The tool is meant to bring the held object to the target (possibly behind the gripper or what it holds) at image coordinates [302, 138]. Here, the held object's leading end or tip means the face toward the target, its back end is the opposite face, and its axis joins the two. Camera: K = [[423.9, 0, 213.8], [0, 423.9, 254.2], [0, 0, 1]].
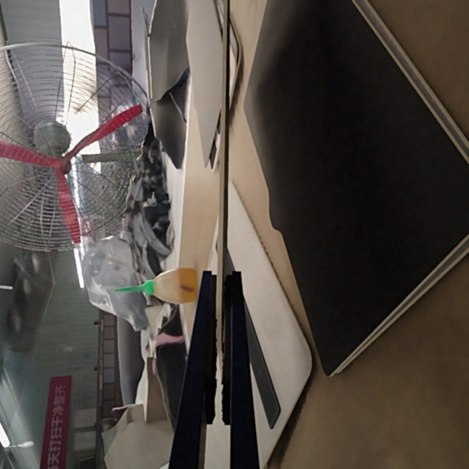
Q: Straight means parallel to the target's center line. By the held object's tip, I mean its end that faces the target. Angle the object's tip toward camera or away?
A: away
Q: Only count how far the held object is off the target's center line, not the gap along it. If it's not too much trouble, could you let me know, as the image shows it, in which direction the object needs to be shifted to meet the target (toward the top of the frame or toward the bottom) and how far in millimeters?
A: Toward the top of the frame, 11.1 mm
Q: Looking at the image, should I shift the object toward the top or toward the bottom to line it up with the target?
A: Shift it toward the top of the image.
